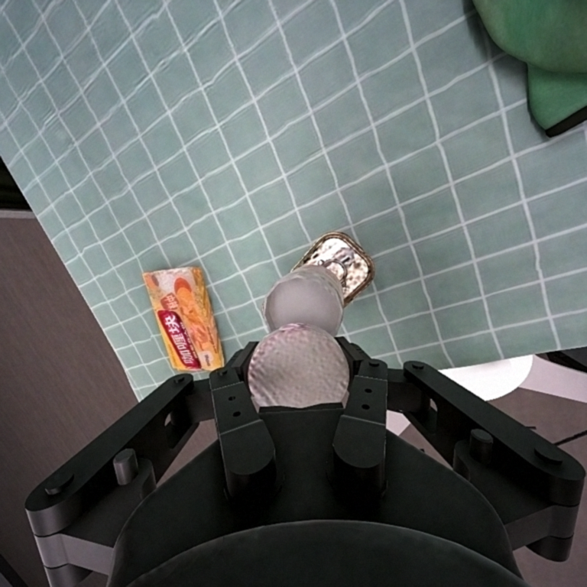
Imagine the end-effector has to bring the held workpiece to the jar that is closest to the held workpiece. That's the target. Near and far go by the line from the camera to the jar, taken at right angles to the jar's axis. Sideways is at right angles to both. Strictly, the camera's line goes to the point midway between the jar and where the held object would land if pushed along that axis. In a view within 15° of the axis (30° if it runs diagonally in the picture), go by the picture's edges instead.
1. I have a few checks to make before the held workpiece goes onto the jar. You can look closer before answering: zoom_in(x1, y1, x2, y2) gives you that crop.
zoom_in(170, 180, 400, 410)
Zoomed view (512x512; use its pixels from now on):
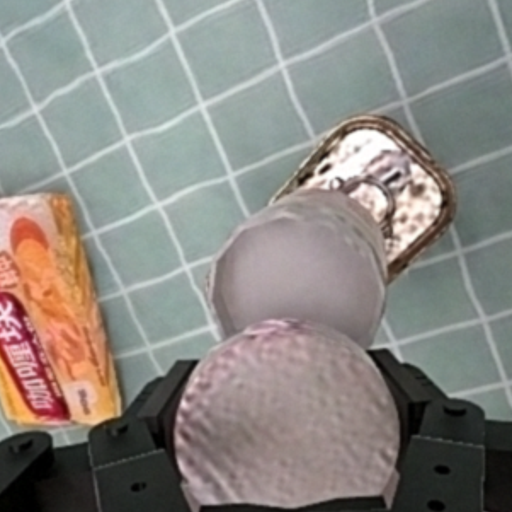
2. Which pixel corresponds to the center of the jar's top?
(291, 300)
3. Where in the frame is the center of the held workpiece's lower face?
(285, 418)
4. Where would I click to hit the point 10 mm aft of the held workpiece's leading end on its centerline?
(287, 440)
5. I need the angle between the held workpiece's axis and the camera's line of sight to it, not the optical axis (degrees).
29
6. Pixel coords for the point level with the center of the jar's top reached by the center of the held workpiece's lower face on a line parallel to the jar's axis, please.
(295, 392)
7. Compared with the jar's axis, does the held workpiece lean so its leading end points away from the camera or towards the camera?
Away
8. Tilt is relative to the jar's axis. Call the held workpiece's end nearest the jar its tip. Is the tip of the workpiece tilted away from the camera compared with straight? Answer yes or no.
yes
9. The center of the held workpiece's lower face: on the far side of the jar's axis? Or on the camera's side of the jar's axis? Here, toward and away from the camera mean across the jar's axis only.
Far side
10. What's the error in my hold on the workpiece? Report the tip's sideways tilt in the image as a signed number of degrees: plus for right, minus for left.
-11°
